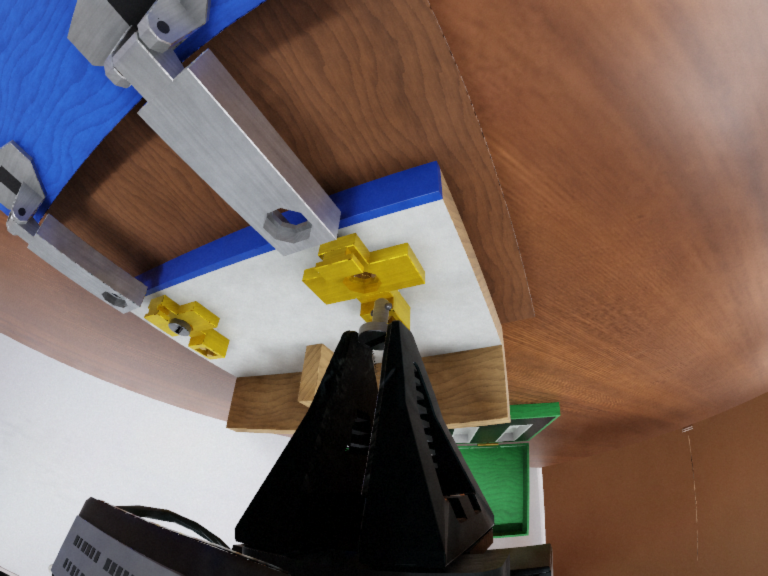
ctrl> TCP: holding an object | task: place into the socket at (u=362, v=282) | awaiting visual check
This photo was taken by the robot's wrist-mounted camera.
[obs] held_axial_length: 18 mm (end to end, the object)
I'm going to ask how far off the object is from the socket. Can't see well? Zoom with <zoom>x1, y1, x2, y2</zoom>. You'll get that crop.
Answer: <zoom>310, 240, 470, 400</zoom>
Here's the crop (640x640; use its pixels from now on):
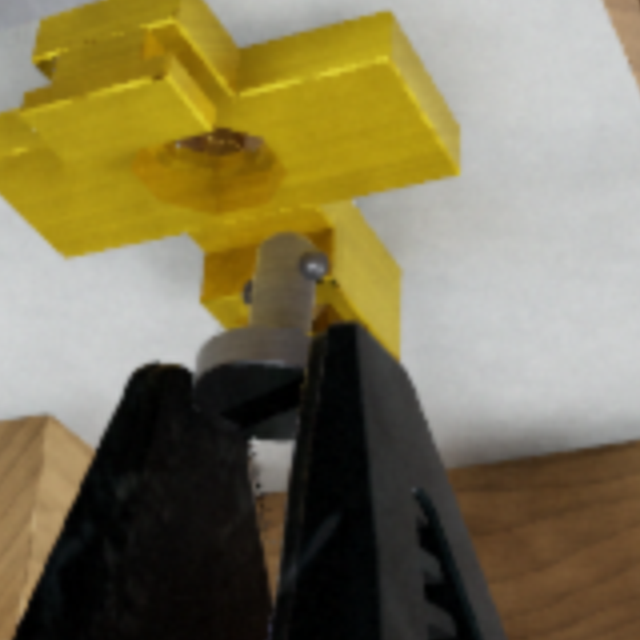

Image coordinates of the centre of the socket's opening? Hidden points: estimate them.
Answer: (208, 170)

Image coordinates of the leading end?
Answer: (289, 242)

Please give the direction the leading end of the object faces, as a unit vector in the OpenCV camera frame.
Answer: [0.09, -0.78, 0.62]

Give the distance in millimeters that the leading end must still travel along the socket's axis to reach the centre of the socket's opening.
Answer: 9.9 mm

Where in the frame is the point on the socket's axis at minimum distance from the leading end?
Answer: (199, 251)

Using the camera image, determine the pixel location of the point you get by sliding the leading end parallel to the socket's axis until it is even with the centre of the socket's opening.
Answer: (295, 160)

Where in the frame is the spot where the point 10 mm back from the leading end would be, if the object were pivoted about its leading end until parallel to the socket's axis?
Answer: (282, 332)

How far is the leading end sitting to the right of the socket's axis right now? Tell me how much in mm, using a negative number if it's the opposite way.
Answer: 8.7

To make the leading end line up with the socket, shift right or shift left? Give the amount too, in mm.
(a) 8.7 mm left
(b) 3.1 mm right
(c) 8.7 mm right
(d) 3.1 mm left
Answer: a

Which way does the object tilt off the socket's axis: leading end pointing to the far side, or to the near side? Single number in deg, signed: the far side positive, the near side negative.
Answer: 3

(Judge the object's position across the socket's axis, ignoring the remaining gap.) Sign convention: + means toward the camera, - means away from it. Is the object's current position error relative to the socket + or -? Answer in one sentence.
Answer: The error is +.

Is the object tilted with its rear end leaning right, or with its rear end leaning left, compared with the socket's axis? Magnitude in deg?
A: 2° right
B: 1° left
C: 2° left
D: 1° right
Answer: C

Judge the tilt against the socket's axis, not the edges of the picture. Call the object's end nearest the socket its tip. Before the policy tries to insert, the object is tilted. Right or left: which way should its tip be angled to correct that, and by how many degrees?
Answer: Left, 2 degrees
